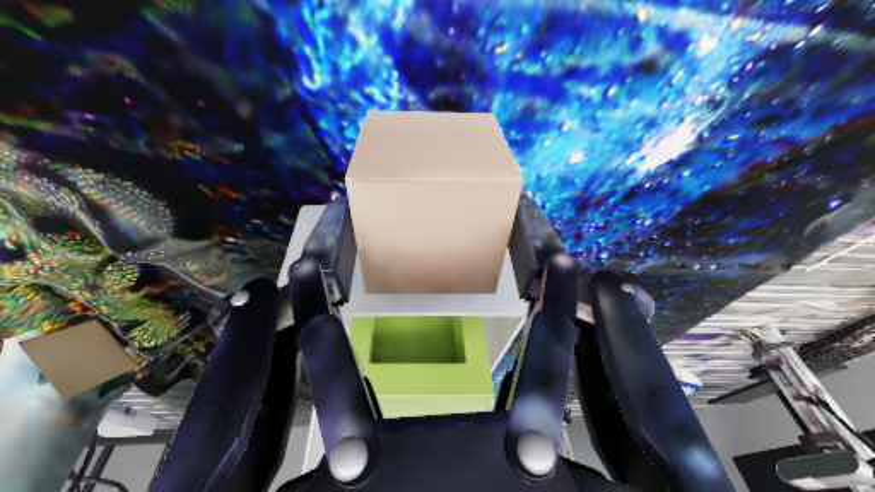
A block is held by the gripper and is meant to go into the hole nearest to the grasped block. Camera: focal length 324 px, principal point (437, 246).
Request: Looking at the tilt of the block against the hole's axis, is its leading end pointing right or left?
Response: Right
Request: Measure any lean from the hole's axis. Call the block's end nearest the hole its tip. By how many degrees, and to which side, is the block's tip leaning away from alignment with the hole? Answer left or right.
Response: 6 degrees, right
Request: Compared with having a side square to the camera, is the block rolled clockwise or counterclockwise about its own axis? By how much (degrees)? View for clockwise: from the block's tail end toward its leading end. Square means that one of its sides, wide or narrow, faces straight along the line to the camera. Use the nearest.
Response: 2 degrees counterclockwise
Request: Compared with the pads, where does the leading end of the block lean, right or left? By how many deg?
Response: 2 degrees left
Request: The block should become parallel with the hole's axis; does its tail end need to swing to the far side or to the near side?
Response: Near side
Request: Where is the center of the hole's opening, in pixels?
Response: (417, 318)
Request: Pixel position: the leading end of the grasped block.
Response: (429, 249)
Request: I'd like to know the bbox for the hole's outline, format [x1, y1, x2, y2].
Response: [368, 278, 466, 363]
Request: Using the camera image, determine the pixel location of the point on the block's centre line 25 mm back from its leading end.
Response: (431, 209)
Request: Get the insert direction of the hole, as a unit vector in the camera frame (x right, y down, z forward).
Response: [-0.13, 0.65, 0.75]
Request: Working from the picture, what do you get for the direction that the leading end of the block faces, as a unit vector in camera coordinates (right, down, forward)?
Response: [-0.04, 0.74, 0.67]
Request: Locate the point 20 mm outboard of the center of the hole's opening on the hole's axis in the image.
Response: (420, 302)
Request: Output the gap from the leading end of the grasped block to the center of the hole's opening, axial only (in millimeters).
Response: 73
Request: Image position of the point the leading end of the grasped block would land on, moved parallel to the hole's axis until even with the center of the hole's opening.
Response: (417, 317)
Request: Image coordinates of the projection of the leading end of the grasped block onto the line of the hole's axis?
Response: (430, 250)
